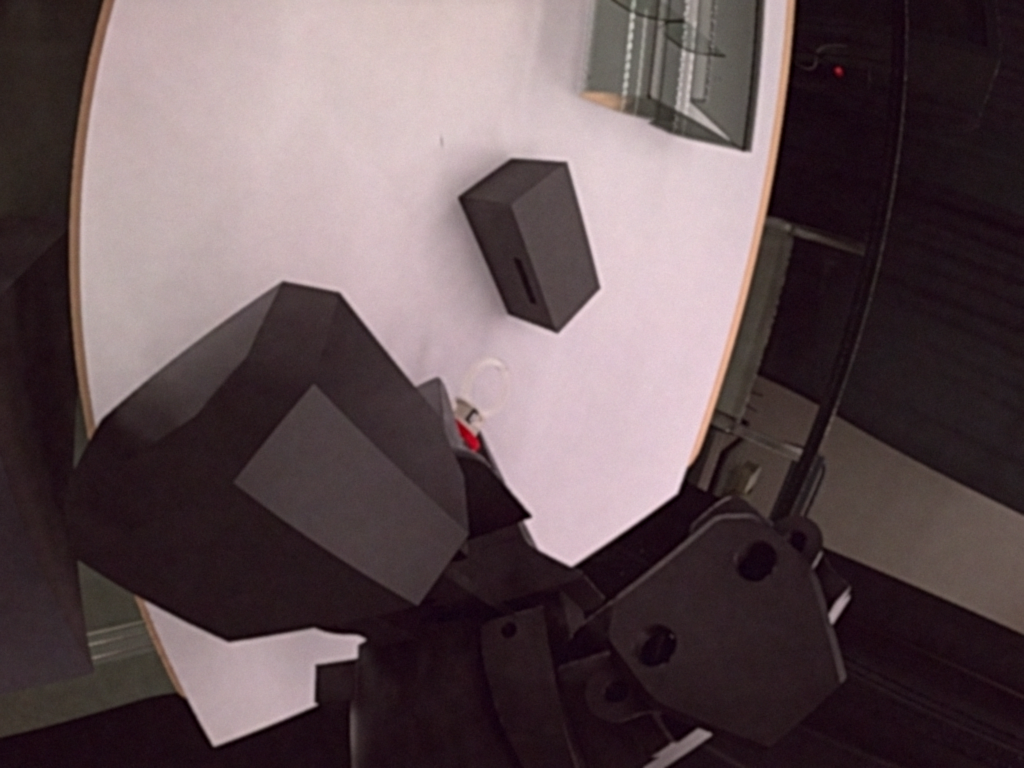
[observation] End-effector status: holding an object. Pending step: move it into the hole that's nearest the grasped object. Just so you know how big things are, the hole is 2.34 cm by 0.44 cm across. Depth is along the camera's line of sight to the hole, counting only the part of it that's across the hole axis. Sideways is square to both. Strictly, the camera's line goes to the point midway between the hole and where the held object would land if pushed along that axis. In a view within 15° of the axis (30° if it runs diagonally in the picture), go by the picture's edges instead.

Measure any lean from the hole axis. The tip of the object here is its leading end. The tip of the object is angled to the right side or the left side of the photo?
It is angled to the left side.
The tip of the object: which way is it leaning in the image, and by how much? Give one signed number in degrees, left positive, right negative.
5°
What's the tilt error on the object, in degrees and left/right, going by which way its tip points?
5° left
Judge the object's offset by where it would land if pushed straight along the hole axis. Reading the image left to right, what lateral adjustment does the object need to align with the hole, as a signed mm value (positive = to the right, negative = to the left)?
-16.9 mm
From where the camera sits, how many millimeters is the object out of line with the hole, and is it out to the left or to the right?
16.9 mm, to the right
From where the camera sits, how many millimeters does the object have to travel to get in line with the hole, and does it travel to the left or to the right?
16.9 mm, to the left
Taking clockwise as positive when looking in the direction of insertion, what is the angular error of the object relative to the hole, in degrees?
-8°
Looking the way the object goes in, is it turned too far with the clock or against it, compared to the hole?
Against it
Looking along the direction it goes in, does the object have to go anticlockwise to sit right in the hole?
No
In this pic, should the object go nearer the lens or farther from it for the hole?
Nearer
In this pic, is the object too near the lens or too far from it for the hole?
Too far
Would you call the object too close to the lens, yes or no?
No
